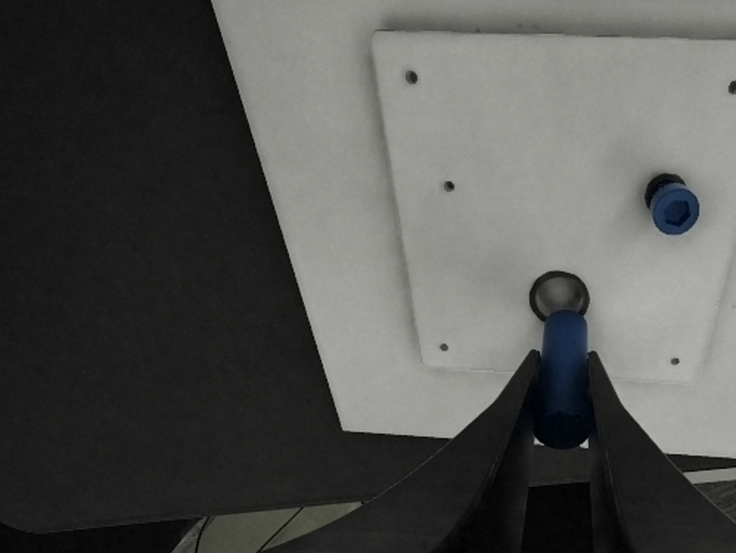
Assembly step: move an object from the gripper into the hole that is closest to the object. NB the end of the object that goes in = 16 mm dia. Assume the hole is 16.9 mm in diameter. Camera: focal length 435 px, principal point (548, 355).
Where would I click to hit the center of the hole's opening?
(559, 299)

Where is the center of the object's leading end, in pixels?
(565, 327)

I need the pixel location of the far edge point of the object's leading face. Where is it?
(564, 344)

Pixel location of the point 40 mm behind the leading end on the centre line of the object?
(560, 405)

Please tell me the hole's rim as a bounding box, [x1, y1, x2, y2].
[535, 277, 583, 320]

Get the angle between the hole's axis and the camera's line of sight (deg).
25 degrees

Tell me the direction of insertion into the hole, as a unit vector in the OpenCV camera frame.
[0.07, -0.54, 0.84]

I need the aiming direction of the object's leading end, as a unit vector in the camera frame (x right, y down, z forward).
[0.07, -0.63, 0.77]

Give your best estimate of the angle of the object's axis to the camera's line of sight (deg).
35 degrees

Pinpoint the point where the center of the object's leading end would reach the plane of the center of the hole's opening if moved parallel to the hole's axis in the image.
(566, 322)

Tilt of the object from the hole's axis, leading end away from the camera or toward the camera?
Toward

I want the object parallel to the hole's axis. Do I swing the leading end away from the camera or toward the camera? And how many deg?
Away, 6 degrees

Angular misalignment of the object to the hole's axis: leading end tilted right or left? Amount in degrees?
Left, 1 degree

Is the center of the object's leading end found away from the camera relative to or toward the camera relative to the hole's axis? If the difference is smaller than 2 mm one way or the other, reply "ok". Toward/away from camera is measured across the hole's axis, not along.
Away

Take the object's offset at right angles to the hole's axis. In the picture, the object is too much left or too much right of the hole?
Too much right

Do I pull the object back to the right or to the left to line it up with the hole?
left
